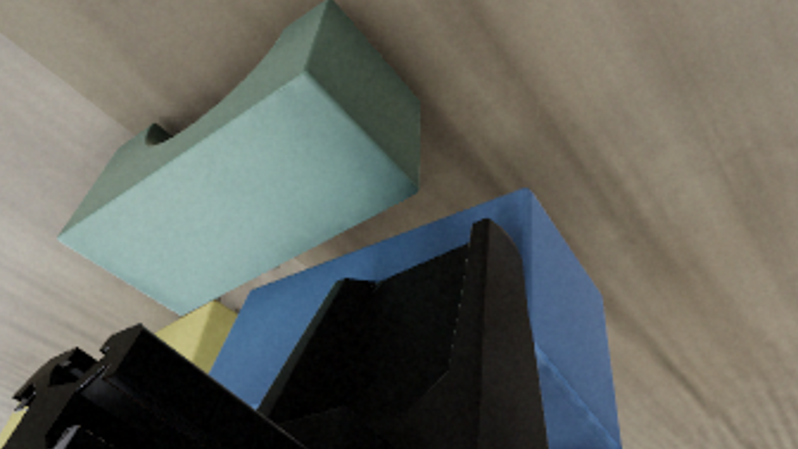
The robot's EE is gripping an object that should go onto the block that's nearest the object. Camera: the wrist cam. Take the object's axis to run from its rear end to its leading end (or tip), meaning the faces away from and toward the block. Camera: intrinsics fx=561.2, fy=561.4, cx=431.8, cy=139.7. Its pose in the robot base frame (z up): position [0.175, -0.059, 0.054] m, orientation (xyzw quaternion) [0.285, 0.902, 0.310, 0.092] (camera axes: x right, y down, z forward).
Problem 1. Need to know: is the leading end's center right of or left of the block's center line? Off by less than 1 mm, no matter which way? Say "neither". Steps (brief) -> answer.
Leading end at (415, 291), block at (231, 217)
Gap along the axis ≈ 5.0 mm
Pushed straight on, it lands at (415, 269)
Its miss has a component of 190.3 px right
Scale that way ≈ 5.47 px/mm
Offset = 190.3 / 5.47 = 34.8 mm
So: right
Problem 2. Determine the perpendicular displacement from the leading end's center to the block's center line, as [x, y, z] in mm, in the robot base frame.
[18.1, -30.5, 0.0]
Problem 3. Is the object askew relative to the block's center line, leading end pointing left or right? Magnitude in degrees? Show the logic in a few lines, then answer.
Leading end at (415, 291)
10 mm back along its center line: (405, 337)
If it were straight, that would be at (414, 339)
The difference has a component of 8.6 px left
At about 5.74 px/mm, that's 8.6 / 5.74 = 1.5 mm
Its rear end leans asin(1.5 / 10) = 9° that way, so its leading end points right
So: right, 9°
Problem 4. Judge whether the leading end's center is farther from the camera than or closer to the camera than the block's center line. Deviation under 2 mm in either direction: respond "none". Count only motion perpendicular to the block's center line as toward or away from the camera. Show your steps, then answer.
Leading end at (415, 291), block at (231, 217)
Gap along the axis ≈ 5.0 mm
Pushed straight on, it lands at (415, 269)
Its miss has a component of 25.0 px farther from the camera
Scale that way ≈ 3.63 px/mm
Offset = 25.0 / 3.63 = 6.9 mm
So: farther
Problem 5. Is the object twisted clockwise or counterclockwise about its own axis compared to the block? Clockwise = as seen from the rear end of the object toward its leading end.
clockwise
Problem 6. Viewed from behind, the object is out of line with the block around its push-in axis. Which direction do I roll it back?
Counterclockwise
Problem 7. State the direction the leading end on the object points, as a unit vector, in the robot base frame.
[-0.10, 0.11, -0.99]
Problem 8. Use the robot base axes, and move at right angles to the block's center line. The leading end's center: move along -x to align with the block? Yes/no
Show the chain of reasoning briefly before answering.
Move right ≈ -34.8 mm, along [-0.67, 0.74, 0.00]
Move farther from the camera ≈ -6.9 mm, along [0.74, 0.67, 0.00]
x: -34.8 × -0.67 + -6.9 × 0.74 = 18.2 mm
So: no
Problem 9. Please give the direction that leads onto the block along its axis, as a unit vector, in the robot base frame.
[0.00, 0.00, -1.00]
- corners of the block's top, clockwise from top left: (50, 240), (304, 69), (423, 193), (181, 319)
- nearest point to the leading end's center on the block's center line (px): (223, 238)
